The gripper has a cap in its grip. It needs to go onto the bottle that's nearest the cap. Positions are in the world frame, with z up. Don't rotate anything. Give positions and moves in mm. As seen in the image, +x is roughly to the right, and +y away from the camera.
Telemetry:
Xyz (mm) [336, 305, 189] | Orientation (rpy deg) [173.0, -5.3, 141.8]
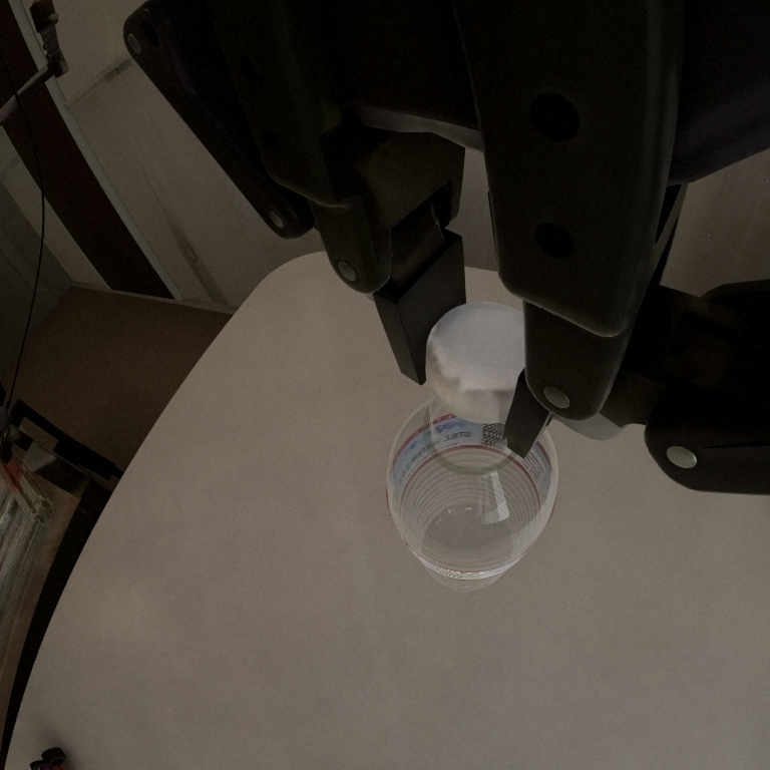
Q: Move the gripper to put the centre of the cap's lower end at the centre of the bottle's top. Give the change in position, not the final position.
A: [-2, -8, -3]

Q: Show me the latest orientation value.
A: [173.0, -5.3, 141.8]
